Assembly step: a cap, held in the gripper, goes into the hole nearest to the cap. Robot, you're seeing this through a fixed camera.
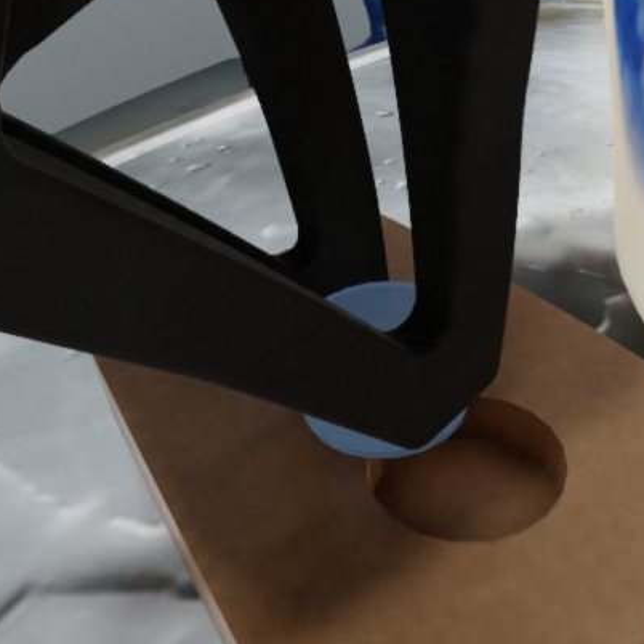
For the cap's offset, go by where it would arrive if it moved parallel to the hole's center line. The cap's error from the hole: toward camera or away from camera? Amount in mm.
Away from camera, 10.7 mm.

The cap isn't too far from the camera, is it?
Yes, it is.

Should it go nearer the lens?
Yes

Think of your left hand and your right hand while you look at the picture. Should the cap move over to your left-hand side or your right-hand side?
It should move over to the right-hand side.

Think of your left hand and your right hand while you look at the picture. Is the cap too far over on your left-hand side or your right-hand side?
It's too far over on the left-hand side.

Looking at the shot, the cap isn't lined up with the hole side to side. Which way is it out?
Left
